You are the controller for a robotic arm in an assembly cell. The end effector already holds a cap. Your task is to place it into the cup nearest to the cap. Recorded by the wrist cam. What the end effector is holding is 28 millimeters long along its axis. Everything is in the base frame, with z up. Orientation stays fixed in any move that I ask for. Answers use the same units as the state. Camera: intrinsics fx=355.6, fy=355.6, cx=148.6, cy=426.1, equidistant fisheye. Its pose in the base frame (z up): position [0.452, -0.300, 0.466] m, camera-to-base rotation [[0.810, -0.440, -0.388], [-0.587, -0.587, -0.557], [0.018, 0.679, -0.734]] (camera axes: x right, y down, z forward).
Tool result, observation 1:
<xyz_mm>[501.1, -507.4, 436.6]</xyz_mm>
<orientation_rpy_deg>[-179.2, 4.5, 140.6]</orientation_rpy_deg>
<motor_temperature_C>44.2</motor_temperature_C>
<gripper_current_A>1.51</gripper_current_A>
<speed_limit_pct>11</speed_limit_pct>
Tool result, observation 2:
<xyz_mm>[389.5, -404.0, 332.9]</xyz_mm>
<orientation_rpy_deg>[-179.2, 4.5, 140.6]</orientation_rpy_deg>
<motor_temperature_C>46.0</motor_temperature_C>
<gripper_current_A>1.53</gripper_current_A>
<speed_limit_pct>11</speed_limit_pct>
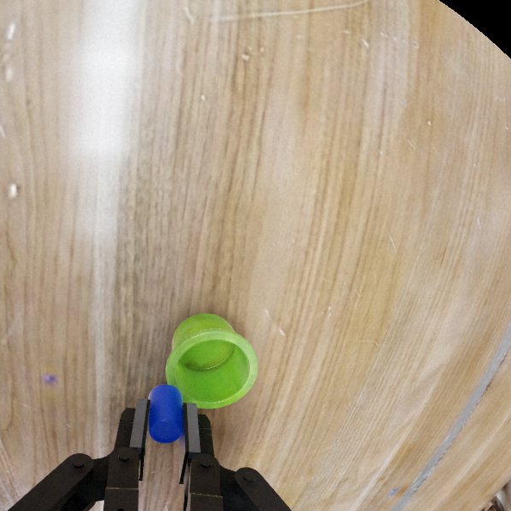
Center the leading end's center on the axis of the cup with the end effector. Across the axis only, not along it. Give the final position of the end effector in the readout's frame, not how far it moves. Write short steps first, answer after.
Now at [389.5, -404.0, 332.9]
Move by [28.1, -5.7, 0.0]
x: 389.5 + 28.1 = 417.6
y: -404.0 - 5.7 = -409.7
z: 332.9 + 0.0 = 332.9
Answer: [417.6, -409.7, 332.9]
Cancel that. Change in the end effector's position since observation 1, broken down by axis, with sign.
[-111.6, 103.4, -103.7]
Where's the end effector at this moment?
[389.5, -404.0, 332.9]
